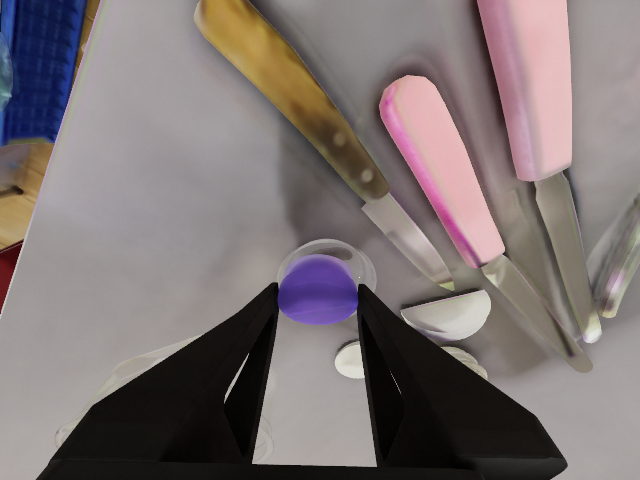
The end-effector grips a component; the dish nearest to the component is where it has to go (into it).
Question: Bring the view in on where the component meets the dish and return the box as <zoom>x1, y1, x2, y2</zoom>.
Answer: <zoom>210, 180, 420, 390</zoom>
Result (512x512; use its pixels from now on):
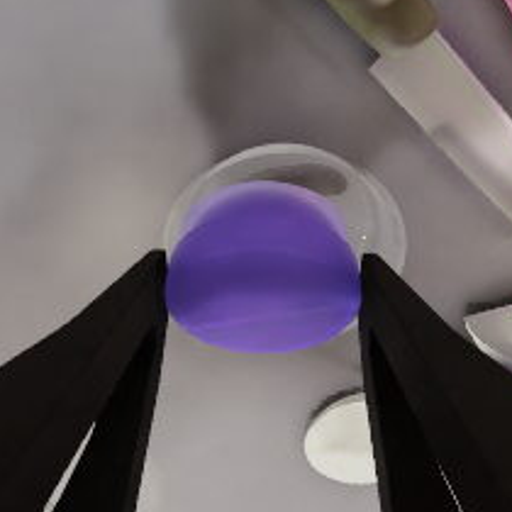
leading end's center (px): (264, 236)
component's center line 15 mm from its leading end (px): (263, 294)
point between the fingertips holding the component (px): (263, 273)
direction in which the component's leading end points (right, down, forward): [0.02, -0.68, 0.73]
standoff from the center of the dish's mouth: 6.5 mm
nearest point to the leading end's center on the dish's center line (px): (285, 271)
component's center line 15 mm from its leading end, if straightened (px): (264, 279)
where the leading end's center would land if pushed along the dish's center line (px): (264, 220)
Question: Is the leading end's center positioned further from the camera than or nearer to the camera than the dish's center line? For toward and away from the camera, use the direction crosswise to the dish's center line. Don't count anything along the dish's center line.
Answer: nearer
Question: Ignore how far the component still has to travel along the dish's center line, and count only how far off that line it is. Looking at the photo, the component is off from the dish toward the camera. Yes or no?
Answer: Yes
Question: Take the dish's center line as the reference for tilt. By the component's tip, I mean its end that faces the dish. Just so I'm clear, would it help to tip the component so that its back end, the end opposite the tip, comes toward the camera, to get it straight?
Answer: Yes
